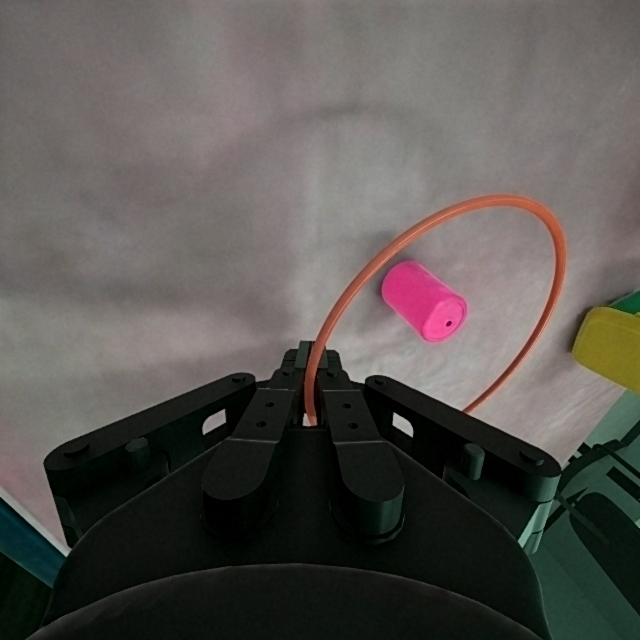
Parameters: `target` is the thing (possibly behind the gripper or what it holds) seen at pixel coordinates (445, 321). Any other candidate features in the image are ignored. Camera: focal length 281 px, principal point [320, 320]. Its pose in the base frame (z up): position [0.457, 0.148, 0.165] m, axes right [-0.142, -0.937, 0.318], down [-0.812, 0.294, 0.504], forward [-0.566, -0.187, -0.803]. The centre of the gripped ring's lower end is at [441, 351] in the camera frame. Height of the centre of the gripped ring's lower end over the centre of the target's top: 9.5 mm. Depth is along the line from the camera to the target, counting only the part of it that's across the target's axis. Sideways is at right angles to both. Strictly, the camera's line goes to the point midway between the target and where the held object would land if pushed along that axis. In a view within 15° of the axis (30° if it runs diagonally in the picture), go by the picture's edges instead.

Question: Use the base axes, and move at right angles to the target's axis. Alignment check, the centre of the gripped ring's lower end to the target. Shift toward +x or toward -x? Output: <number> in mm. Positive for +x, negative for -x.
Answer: +10
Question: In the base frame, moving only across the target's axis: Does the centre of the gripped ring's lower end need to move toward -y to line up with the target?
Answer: yes
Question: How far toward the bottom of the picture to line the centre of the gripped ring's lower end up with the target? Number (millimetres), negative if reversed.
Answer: -13
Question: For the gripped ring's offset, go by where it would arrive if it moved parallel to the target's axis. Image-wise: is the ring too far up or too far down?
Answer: Too far down
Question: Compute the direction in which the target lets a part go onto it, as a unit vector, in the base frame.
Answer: [0.00, 0.00, -1.00]
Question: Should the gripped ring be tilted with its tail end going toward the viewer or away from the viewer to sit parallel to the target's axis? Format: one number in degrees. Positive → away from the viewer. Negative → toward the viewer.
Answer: -3
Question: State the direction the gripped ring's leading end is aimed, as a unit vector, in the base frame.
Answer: [0.03, 0.06, -1.00]
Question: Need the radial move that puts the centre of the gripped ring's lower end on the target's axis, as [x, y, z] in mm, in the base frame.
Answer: [9.7, -8.6, 0.0]
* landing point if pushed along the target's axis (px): [429, 341]
